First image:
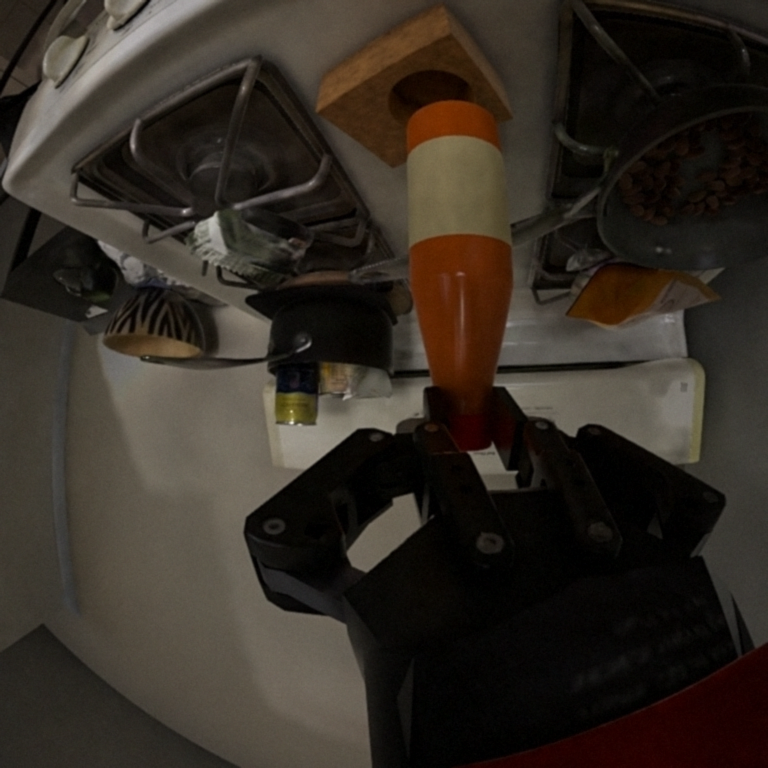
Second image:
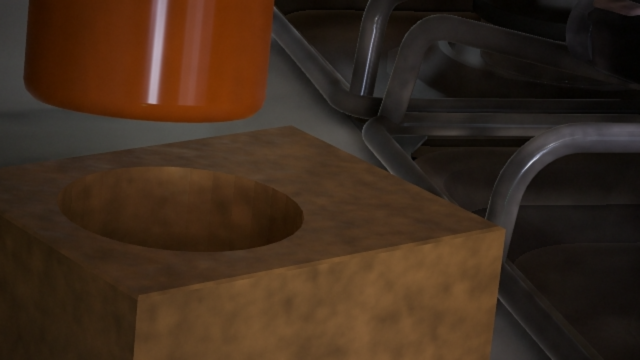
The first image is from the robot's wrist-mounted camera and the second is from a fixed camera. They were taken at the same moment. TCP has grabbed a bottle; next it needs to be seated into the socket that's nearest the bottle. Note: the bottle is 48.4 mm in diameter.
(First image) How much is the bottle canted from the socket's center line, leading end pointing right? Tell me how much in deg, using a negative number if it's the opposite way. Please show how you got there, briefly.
Leading end at [451, 125]
50 mm back along its center line: [458, 204]
If it were straight, that would be at [460, 195]
The difference has a component of 3.4 px left
At about 2.1 px/mm, that's 3.4 / 2.1 = 1.6 mm
Its rear end leans asin(1.6 / 50) = 2° that way, so its leading end points right
=> 2
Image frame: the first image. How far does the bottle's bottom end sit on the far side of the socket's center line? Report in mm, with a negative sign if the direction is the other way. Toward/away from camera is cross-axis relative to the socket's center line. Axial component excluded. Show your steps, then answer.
The first image: leading end at [451, 125], socket at [432, 103]
The second image: leading end at [143, 106], socket at [181, 207]
Let g be the gap along the axis, d the offset away from the first image's camera, and s the offset to the right in the first image
s ≈ 9.2 mm
In the first image it looks 12.9 mm out along the axis: 0.64 g + 0.77 d - 0.02 s = 12.9
In the second image it looks 19.3 mm out along the axis: 0.94 g + 0.33 d - 0.05 s = 19.3
Solving: g = 21.3 mm, d = -0.7 mm
=> -0.7
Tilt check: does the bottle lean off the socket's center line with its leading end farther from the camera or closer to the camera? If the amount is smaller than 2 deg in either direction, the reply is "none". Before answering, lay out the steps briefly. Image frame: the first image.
If it were straight, the bottle would be seen about 43° from end-on
It's seen about 52° from end-on
Its rear end leans 52 - 43 = 9° farther from the camera, so its leading end points closer to the camera
=> Closer
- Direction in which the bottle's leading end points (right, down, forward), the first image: [0.00, -1.00, -0.03]
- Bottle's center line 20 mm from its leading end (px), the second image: [151, 6]
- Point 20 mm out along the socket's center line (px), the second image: [188, 113]
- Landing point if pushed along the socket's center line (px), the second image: [136, 206]
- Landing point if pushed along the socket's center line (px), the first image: [448, 101]
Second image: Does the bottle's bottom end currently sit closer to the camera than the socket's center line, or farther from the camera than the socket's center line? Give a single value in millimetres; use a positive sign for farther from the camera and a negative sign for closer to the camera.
-1.8
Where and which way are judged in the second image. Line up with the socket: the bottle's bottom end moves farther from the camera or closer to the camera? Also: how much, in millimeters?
Farther, 1.8 mm
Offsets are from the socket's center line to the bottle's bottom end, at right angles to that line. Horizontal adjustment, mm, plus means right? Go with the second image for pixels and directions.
9.0 mm
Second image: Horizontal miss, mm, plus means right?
-9.0 mm
